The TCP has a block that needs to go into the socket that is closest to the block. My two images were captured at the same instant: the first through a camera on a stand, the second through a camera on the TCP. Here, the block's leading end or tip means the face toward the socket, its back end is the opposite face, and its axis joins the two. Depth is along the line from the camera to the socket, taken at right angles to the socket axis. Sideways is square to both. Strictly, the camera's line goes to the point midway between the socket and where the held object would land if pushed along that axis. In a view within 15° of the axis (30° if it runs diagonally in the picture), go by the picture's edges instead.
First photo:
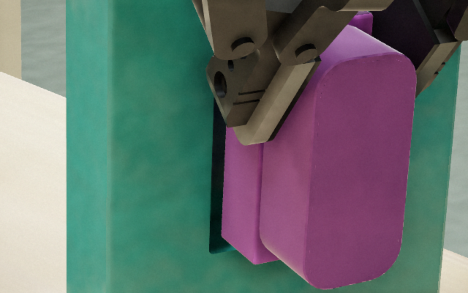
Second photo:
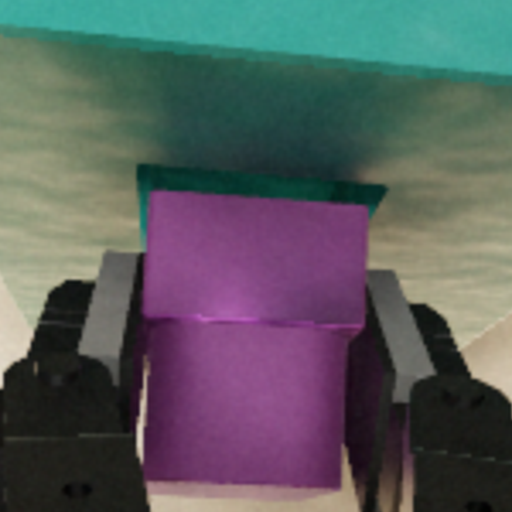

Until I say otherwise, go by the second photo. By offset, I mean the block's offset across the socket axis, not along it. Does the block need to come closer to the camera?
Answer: No.
